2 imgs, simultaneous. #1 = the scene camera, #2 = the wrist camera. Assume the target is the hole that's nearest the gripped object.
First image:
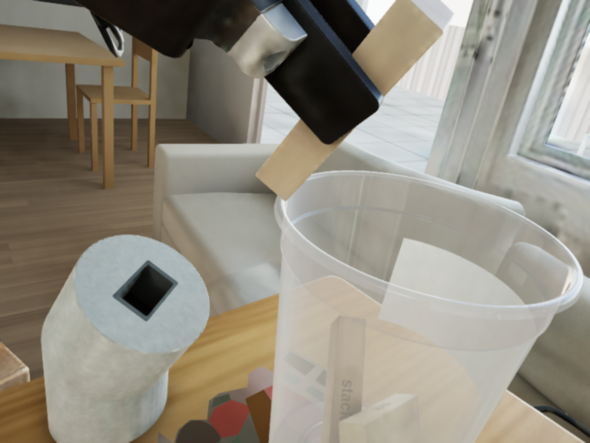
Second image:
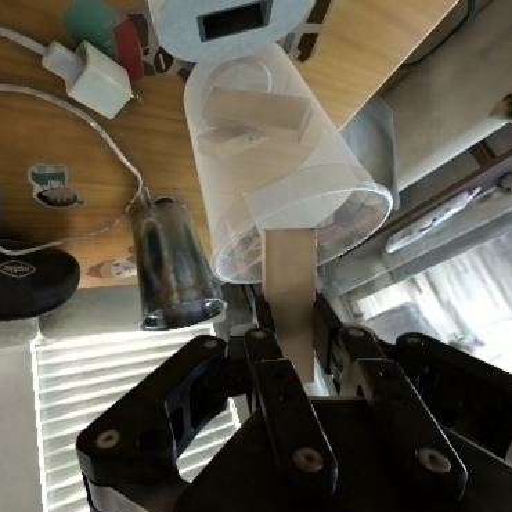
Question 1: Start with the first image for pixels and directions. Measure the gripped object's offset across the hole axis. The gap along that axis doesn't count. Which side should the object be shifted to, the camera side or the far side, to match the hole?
The camera side, 8 mm.
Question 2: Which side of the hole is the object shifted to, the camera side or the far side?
The far side, 8 mm.
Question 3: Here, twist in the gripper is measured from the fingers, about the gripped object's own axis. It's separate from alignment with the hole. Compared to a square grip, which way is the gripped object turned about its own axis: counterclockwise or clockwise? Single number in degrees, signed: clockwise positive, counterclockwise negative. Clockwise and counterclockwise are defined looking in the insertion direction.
1.9
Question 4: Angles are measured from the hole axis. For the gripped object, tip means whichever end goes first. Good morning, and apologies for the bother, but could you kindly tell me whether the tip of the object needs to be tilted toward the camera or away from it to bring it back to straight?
Toward
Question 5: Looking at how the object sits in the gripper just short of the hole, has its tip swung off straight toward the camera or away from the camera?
Its tip has swung 9.5° away from the camera.
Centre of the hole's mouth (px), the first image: [147, 289]
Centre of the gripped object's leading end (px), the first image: [283, 174]
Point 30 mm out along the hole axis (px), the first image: [176, 248]
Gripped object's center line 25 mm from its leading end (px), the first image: [321, 129]
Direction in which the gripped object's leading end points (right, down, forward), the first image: [-0.54, 0.53, 0.65]
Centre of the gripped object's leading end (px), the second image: [287, 228]
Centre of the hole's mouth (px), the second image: [234, 21]
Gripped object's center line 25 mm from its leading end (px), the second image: [287, 281]
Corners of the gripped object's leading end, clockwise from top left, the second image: [260, 229], [308, 227], [316, 228], [264, 230]
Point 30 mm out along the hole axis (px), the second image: [249, 102]
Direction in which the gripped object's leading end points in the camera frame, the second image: [-0.04, -0.98, -0.18]
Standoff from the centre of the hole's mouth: 84 mm
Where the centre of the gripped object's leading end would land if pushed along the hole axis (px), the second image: [253, 36]
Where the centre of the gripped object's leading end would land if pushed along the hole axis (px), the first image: [182, 297]
